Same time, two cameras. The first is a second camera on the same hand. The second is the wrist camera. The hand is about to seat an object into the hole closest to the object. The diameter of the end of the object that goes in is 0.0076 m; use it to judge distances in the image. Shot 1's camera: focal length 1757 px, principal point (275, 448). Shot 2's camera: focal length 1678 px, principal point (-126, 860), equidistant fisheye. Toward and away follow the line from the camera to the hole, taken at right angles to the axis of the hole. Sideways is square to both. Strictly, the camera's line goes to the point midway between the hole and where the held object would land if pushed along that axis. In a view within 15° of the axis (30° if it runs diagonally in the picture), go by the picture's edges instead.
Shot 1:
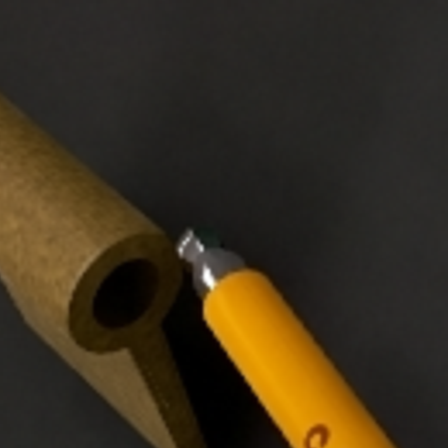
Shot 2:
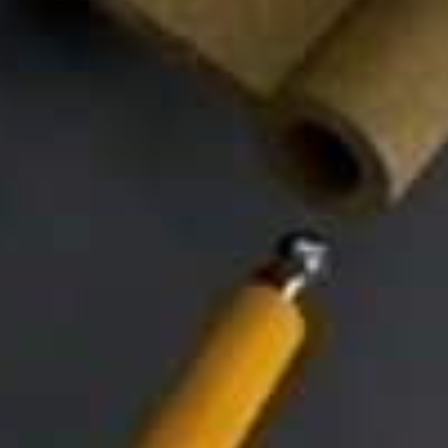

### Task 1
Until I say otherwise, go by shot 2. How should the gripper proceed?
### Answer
Swing the object's back end 5° to the left and 13° further from the camera, pivoting on its leading end. Shift the object 4.4 mm to the left and 7.9 mm nearer to the camera. Then slide it straight in.
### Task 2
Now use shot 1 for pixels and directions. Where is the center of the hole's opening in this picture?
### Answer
(126, 294)
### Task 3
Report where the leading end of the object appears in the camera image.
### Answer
(193, 240)
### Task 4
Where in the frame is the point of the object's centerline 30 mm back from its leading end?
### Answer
(318, 411)
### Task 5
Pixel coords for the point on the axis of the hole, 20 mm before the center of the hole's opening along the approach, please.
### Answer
(240, 396)
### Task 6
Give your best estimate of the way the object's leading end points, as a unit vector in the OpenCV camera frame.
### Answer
[-0.42, -0.61, 0.67]
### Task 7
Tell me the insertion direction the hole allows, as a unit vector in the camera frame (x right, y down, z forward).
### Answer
[-0.62, -0.56, 0.54]
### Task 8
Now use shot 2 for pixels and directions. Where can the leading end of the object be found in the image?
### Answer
(308, 244)
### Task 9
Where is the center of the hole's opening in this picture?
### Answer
(320, 158)
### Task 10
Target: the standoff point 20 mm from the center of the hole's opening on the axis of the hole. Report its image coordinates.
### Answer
(201, 295)
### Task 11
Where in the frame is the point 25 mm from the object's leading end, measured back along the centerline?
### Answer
(206, 411)
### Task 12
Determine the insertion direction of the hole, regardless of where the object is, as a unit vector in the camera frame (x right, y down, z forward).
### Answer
[0.62, -0.77, 0.15]
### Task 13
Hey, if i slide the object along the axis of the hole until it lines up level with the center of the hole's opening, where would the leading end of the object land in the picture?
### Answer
(324, 225)
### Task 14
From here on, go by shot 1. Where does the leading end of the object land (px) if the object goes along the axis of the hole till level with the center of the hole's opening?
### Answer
(176, 226)
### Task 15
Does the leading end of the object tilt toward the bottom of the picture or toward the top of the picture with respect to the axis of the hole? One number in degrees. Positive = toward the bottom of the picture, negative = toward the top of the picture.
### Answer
-10
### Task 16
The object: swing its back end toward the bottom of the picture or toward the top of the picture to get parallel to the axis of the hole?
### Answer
up
